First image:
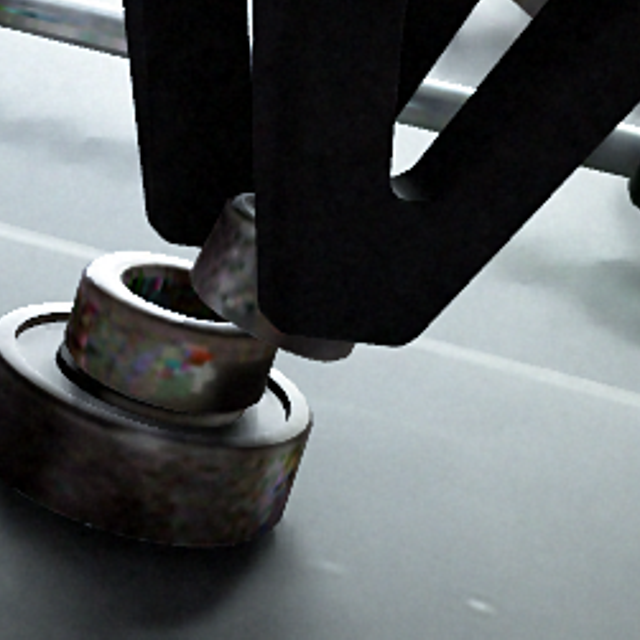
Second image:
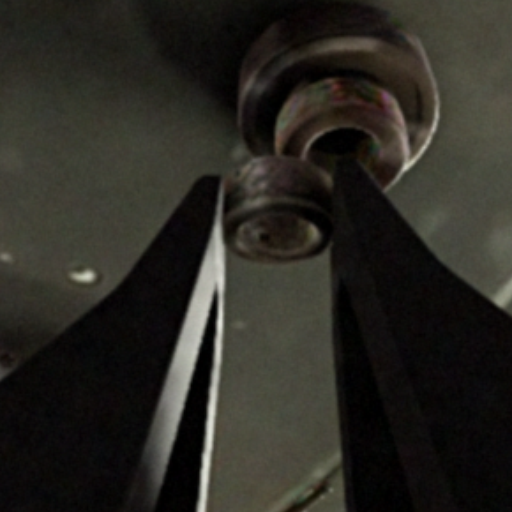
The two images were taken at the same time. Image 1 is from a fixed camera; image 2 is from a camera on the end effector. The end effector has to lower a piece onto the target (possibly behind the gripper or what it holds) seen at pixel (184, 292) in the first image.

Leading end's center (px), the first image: (266, 320)
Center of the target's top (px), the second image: (343, 160)
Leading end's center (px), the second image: (277, 187)
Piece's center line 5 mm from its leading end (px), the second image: (277, 215)
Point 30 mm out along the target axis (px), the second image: (364, 321)
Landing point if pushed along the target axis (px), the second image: (277, 178)
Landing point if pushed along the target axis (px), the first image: (259, 340)
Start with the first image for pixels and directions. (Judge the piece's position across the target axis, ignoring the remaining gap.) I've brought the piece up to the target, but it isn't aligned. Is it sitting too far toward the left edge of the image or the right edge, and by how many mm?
The right edge, 8 mm
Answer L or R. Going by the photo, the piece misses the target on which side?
R
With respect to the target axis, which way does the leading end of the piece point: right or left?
Left
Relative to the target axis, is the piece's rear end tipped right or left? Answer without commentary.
Right
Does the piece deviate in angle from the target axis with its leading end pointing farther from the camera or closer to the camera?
Closer
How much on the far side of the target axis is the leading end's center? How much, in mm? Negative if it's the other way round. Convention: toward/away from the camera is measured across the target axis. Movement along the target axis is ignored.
-6
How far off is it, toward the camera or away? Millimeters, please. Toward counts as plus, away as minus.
+6 mm
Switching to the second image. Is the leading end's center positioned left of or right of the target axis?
Left
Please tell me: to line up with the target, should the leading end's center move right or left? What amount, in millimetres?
10 mm right
